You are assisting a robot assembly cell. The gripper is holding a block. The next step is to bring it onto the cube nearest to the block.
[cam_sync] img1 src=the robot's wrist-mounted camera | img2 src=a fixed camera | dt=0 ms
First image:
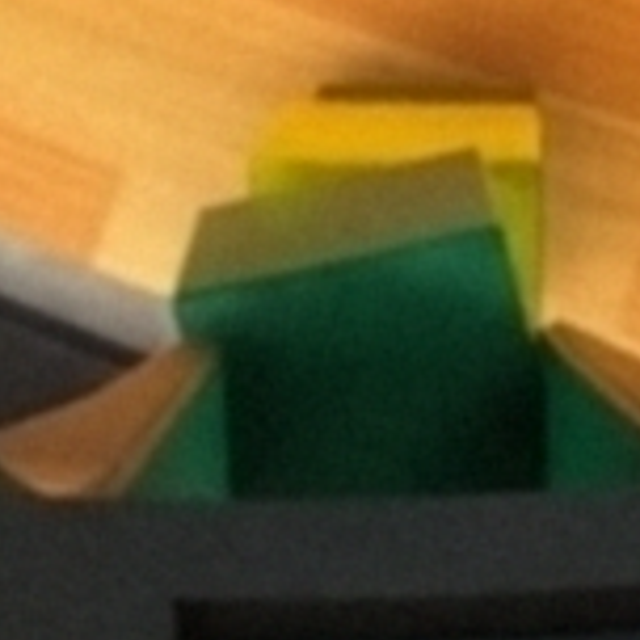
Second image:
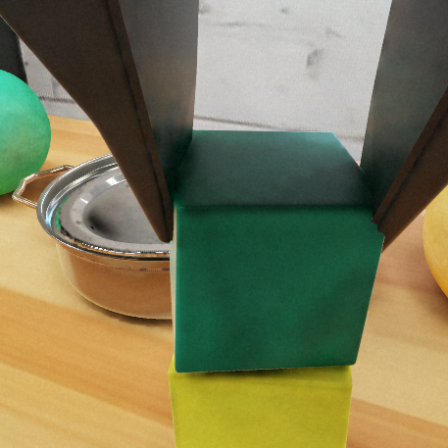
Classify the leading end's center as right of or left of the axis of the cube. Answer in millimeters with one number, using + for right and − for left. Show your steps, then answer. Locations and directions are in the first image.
Leading end at [372, 305], cube at [392, 298]
Gap along the axis ≈ 1.7 mm
Pushed straight on, it lands at [373, 300]
Its miss has a component of 17.9 px left
Scale that way ≈ 9.88 px/mm
Offset = 17.9 / 9.88 = 1.8 mm
Final answer: -1.8
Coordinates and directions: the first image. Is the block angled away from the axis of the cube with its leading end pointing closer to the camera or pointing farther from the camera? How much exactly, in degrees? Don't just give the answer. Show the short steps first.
Leading end at [372, 305]
20 mm back along its center line: [374, 375]
If it were straight, that would be at [354, 375]
The difference has a component of 3.7 px closer to the camera
At about 9.86 px/mm, that's 3.7 / 9.86 = 0.4 mm
Its rear end leans asin(0.4 / 20) = 1° that way, so its leading end points farther from the camera
Final answer: 1 deg farther
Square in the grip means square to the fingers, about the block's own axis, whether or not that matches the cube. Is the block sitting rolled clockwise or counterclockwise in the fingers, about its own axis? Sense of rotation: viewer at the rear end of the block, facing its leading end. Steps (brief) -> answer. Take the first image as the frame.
Across its leading end, its midline runs from [232, 335] to [512, 272]
Square in the fingers, that would run from [228, 306] to [516, 301]
So it's rolled about 13° counterclockwise
Final answer: counterclockwise
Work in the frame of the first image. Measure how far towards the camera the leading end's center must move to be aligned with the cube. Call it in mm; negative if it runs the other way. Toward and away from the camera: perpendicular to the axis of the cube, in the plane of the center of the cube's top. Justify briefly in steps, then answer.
The first image: leading end at [372, 305], cube at [392, 298]
The second image: leading end at [253, 313], cube at [264, 320]
Let g be the gap along the axis, d the offset away from the first image's camera, and s the offset to the right in the first image
s ≈ -1.8 mm
In the first image it looks 1.2 mm out along the axis: 0.33 g + 0.94 d + 0.01 s = 1.2
In the second image it looks 1.2 mm out along the axis: 0.78 g - 0.6 d - 0.17 s = 1.2
Solving: g = 1.7 mm, d = 0.7 mm
Final answer: 0.7
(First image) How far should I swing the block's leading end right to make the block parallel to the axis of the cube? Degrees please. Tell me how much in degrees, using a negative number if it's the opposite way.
5
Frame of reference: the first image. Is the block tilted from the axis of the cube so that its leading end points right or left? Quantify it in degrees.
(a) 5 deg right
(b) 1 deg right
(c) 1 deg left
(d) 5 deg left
d
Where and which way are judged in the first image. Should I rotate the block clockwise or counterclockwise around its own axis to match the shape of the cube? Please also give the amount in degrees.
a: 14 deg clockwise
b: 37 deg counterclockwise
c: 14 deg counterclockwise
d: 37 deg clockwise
a
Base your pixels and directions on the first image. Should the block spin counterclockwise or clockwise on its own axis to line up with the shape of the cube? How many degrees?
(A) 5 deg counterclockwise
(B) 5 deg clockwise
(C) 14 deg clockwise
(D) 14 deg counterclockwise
C
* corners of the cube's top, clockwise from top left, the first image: [244, 157], [541, 162], [538, 429], [249, 422]
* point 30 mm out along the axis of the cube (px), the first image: [368, 407]
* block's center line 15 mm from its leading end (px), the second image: [260, 241]
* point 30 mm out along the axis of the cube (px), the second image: [264, 165]
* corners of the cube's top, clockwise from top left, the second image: [197, 271], [344, 277], [354, 385], [165, 374]
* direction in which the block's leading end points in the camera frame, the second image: [-0.06, 0.86, 0.51]
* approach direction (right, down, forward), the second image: [0.02, 0.87, 0.50]
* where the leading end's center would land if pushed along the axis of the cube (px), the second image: [253, 320]
